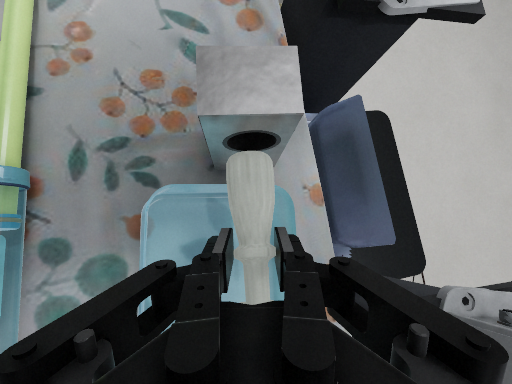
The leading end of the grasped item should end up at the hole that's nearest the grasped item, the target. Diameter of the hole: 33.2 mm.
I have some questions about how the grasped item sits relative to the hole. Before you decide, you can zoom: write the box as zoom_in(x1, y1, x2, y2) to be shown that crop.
zoom_in(90, 90, 320, 320)
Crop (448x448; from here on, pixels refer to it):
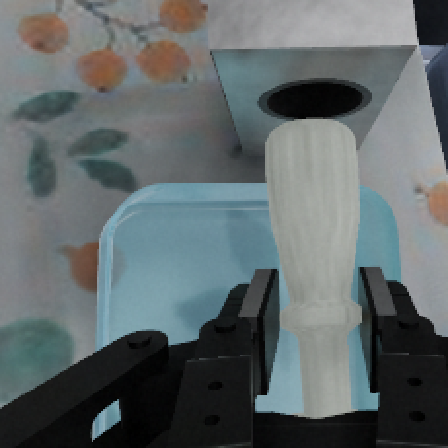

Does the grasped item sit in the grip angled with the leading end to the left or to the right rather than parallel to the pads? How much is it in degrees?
3 degrees left
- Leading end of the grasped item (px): [309, 132]
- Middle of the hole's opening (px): [315, 102]
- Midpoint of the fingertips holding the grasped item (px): [318, 304]
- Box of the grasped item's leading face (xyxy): [268, 116, 350, 146]
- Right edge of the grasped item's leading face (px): [350, 130]
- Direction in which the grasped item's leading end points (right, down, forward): [-0.07, -0.97, 0.23]
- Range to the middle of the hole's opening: 17.0 cm
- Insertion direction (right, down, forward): [-0.06, -0.98, 0.17]

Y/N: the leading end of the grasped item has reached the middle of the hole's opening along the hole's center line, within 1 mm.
No
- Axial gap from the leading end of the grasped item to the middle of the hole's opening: 10.7 mm
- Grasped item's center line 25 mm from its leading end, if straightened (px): [314, 204]
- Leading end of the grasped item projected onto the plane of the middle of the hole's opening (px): [307, 102]
